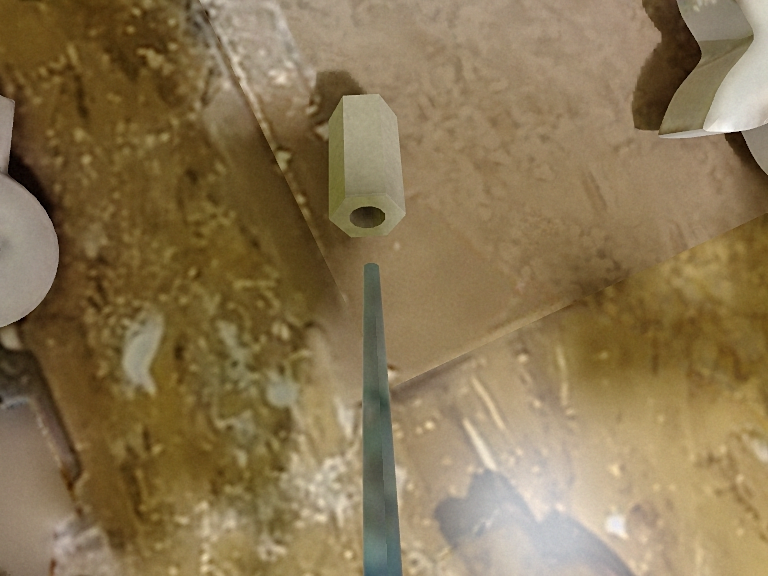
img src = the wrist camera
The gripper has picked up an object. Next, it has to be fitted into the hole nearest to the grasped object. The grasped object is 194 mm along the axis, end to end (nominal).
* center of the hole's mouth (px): [367, 217]
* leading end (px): [371, 267]
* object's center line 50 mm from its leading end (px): [381, 518]
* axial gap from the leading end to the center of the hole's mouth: 11.9 mm
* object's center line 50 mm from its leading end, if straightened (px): [383, 519]

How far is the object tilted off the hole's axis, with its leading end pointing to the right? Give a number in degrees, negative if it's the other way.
0

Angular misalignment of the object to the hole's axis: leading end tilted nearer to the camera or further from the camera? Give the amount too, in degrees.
further, 2 deg

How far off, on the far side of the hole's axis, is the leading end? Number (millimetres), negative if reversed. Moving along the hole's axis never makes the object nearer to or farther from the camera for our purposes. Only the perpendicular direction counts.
2.0

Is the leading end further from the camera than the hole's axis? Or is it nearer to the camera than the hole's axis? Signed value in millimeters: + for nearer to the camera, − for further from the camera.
-2.0
